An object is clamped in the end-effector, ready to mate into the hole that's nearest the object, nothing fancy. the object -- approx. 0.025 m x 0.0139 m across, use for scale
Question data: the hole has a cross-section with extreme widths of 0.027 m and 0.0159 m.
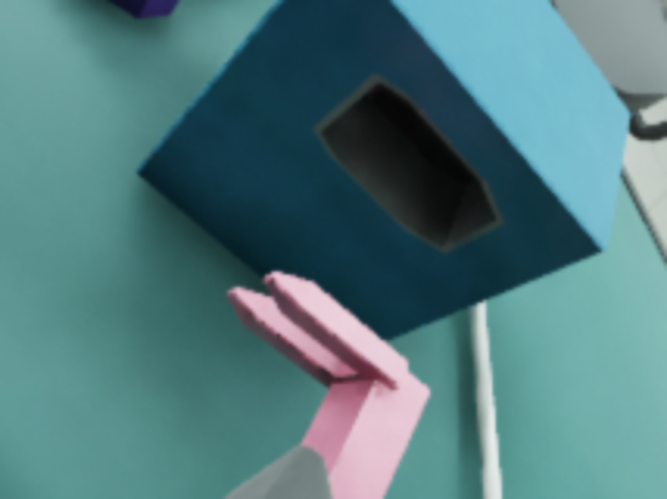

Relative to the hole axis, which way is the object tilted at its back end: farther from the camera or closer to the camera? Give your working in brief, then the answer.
If it were straight, the object would be seen about 55° from end-on
It's seen about 67° from end-on
Its back end leans 67 - 55 = 12° farther from the camera, so its leading end points closer to the camera
So: farther
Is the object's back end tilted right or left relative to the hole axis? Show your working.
Leading end at [336, 336]
10 mm back along its center line: [298, 407]
If it were straight, that would be at [305, 403]
The difference has a component of 5.0 px left
At about 8.89 px/mm, that's 5.0 / 8.89 = 0.6 mm
Its back end leans asin(0.6 / 10) = 3° that way, so its leading end points right
So: left
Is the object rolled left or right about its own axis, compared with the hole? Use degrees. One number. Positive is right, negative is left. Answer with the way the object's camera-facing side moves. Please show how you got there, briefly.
Across its leading end, its midline runs from [255, 271] to [406, 392]
Matched to the hole, that would run from [254, 272] to [407, 392]
So it's rolled about 1° right
So: 1
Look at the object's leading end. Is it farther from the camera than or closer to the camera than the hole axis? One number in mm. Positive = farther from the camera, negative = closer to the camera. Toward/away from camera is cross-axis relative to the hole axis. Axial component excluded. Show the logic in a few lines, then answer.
Leading end at [336, 336], hole at [411, 174]
Gap along the axis ≈ 34.1 mm
Pushed straight in, it lands at [414, 163]
Its miss has a component of 11.7 px closer to the camera
Scale that way ≈ 5.37 px/mm
Offset = 11.7 / 5.37 = 2.2 mm
So: -2.2
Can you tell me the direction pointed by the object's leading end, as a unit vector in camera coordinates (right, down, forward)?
[0.42, -0.83, 0.38]
